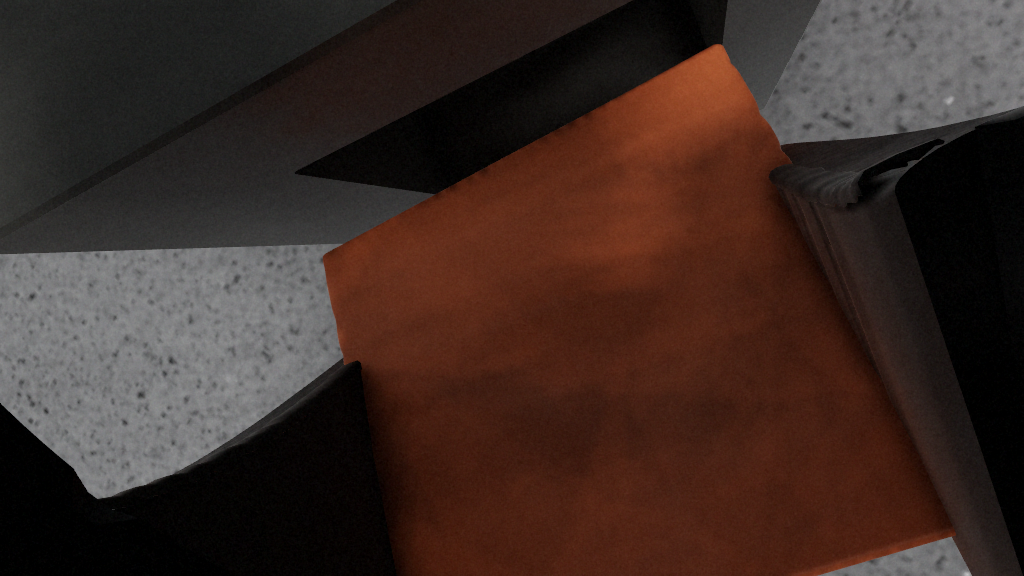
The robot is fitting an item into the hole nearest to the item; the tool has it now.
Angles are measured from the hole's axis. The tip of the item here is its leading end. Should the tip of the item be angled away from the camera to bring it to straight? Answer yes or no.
no
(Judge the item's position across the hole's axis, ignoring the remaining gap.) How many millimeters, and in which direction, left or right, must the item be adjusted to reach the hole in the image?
3.1 mm, right
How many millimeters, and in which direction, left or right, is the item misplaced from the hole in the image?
3.1 mm, left
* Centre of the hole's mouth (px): (543, 116)
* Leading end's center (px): (568, 231)
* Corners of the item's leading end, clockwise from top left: (317, 254), (720, 36), (749, 214), (489, 332)
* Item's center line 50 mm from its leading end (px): (680, 516)
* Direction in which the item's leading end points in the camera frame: [-0.29, -0.87, 0.38]
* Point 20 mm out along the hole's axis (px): (583, 221)
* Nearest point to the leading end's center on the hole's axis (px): (584, 225)
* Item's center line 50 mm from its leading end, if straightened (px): (669, 496)
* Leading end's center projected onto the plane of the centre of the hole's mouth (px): (527, 122)
